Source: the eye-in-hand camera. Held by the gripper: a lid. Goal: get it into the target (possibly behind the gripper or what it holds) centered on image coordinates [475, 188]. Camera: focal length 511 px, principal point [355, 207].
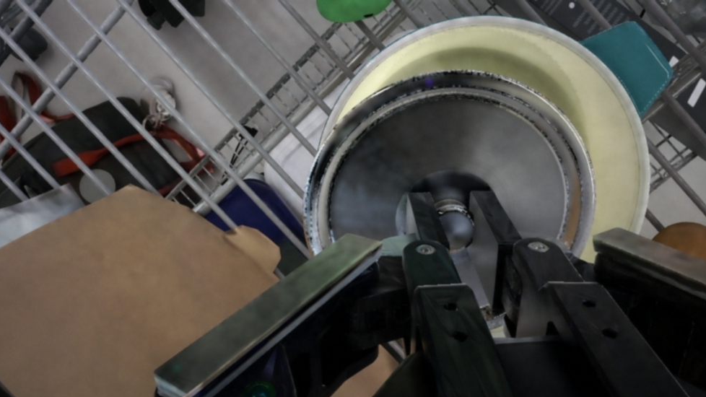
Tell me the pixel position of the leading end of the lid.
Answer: [445, 214]
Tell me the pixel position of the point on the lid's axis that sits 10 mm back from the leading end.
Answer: [450, 226]
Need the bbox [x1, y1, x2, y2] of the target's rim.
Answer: [320, 24, 643, 336]
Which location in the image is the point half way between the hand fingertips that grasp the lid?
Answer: [448, 220]
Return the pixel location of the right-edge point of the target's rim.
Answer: [643, 191]
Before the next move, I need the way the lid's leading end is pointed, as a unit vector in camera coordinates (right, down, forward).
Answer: [0.02, -0.39, 0.92]
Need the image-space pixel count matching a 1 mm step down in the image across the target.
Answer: 2.6
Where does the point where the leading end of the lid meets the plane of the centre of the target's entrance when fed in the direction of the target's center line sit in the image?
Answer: [443, 204]
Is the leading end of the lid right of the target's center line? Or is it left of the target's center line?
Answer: left
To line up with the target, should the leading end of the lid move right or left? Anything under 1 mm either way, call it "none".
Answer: right
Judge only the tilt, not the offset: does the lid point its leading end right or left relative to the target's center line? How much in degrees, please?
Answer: 6° left
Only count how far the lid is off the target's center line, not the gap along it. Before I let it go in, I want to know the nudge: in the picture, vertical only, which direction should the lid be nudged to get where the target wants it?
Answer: Up
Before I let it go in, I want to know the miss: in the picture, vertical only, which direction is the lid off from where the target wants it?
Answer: Down
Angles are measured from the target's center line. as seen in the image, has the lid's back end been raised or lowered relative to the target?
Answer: it's been lowered.
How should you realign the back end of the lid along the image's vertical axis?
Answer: Tilt it up
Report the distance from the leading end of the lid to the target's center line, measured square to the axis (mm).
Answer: 13.5
